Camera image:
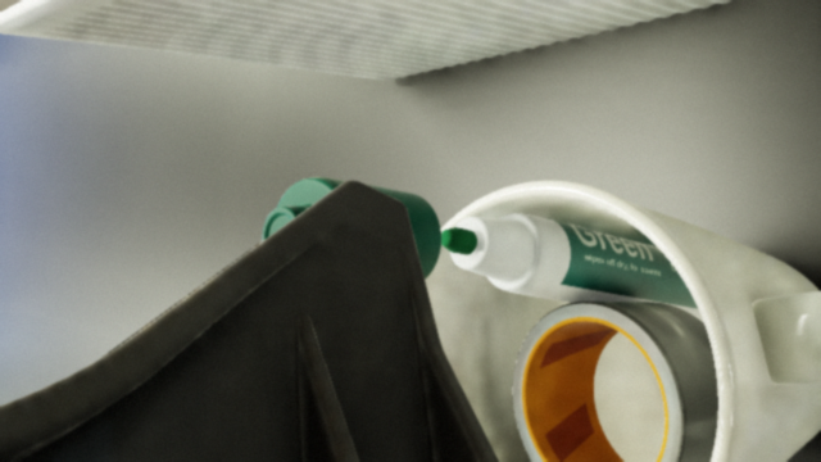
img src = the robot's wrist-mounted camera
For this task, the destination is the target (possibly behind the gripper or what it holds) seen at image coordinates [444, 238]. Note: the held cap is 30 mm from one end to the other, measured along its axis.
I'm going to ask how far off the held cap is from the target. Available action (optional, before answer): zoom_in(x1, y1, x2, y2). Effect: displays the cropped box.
zoom_in(320, 160, 510, 350)
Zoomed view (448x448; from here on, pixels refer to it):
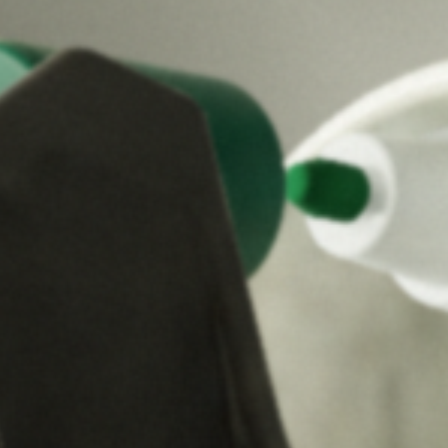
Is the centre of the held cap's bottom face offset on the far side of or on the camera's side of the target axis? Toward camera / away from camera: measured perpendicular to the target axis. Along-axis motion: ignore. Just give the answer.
Camera's side
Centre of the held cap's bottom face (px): [205, 188]
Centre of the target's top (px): [293, 184]
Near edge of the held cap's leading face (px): [291, 194]
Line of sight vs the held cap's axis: 42 deg
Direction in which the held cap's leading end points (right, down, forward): [0.66, 0.04, 0.75]
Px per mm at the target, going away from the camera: 8.9
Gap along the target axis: 18 mm
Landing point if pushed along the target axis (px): [350, 197]
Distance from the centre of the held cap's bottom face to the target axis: 6 mm
